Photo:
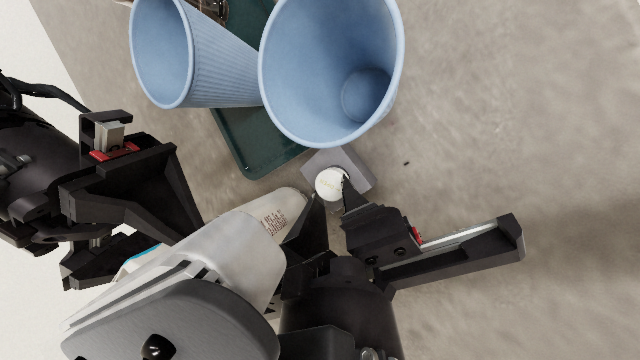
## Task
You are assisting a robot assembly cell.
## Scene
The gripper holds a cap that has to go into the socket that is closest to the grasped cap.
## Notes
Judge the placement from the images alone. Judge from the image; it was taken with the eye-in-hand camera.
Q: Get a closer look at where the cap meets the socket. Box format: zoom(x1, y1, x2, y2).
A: zoom(290, 140, 390, 240)
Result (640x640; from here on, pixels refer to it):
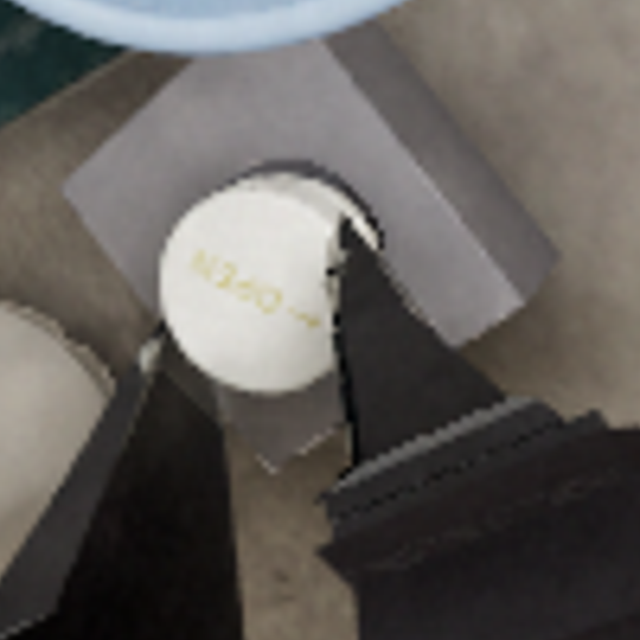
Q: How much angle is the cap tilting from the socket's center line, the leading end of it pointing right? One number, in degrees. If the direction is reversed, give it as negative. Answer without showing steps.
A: -5.6
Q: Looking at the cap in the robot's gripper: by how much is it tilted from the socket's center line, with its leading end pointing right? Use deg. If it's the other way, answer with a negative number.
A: -5.6
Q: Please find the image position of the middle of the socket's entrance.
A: (290, 256)
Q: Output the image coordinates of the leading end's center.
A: (285, 271)
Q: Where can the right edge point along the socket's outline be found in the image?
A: (385, 268)
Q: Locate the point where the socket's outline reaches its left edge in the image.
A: (201, 245)
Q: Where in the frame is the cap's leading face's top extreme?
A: (289, 173)
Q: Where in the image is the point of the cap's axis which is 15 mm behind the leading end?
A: (255, 293)
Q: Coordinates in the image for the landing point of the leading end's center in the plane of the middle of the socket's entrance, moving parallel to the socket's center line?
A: (309, 255)
